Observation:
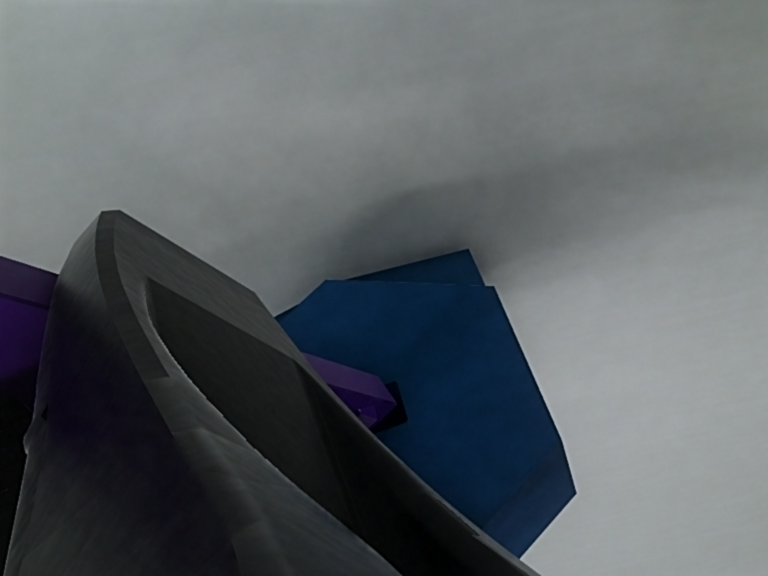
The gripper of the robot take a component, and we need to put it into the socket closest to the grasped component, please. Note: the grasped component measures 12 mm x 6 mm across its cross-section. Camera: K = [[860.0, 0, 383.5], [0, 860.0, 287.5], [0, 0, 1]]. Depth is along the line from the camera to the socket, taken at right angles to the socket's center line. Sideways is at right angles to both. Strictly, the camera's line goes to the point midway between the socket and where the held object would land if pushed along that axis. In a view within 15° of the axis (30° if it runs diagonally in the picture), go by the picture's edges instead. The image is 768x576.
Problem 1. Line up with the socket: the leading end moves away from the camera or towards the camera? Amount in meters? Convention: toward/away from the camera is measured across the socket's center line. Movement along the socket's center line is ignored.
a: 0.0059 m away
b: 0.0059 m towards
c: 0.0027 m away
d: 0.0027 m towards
c
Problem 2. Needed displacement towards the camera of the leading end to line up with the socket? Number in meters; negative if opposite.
-0.0027
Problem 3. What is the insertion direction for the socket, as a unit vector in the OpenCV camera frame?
[0.29, 0.62, 0.73]
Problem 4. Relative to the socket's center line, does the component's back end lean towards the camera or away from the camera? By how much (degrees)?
towards, 12°
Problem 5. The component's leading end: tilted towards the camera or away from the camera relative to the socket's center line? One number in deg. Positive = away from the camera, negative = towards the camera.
12
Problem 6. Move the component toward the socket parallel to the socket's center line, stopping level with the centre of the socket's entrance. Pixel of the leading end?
(368, 427)
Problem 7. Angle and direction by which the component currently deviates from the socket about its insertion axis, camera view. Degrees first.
14° counterclockwise
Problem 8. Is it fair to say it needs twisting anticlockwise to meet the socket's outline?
No
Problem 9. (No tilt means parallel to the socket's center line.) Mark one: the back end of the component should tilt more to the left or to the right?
right
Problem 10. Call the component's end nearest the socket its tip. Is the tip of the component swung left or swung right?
It's swung right.
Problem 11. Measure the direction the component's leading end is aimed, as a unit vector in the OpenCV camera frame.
[0.50, 0.25, 0.83]
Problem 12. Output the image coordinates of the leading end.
(360, 416)
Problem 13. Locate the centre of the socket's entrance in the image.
(360, 416)
